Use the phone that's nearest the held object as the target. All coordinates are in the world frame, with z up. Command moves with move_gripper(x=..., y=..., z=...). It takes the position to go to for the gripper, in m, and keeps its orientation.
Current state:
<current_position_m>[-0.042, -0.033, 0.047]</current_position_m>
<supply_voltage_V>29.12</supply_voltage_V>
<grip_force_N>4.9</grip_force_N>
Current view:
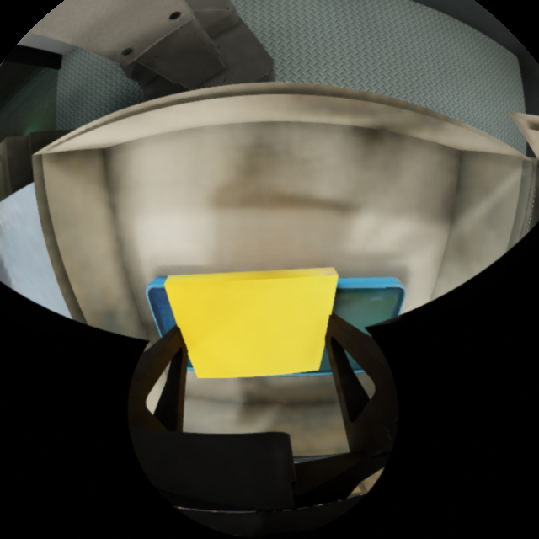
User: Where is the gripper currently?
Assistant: [-0.042, -0.033, 0.047]
